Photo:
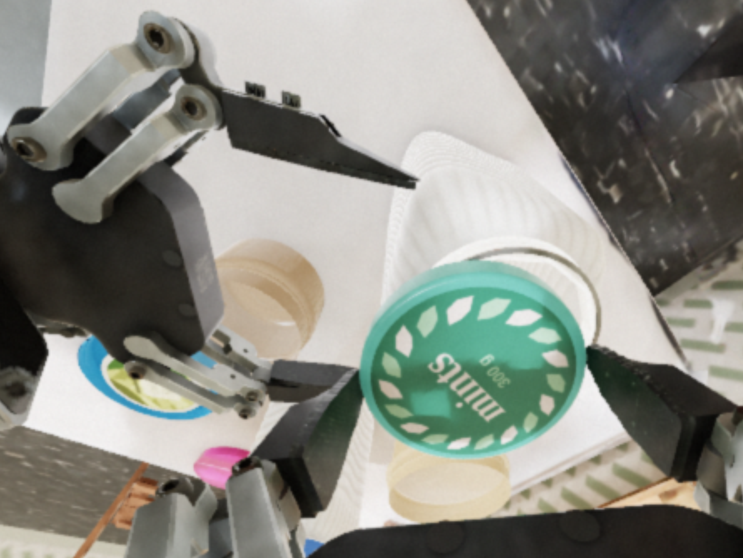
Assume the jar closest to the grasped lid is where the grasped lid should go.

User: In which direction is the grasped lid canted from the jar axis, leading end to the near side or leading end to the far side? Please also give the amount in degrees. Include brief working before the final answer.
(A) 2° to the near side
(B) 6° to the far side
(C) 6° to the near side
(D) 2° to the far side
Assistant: Leading end at (470, 368)
10 mm back along its center line: (473, 382)
If it were straight, that would be at (473, 384)
The difference has a component of 2.0 px to the near side
At about 1.85 px/mm, that's 2.0 / 1.85 = 1.1 mm
Its rear end leans asin(1.1 / 10) = 6° that way, so its leading end points to the far side
=> B
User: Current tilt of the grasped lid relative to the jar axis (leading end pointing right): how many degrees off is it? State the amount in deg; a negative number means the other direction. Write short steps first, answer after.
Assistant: Leading end at (470, 368)
10 mm back along its center line: (473, 382)
If it were straight, that would be at (473, 384)
The difference has a component of 0.1 px left
At about 2.53 px/mm, that's 0.1 / 2.53 = 0.0 mm
Its rear end leans asin(0.0 / 10) = 0° that way
=> 0
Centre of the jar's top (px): (501, 348)
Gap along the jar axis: 8.5 mm
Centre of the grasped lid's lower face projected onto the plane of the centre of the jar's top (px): (467, 355)
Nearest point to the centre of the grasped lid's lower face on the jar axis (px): (506, 360)
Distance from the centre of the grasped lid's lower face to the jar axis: 15.1 mm
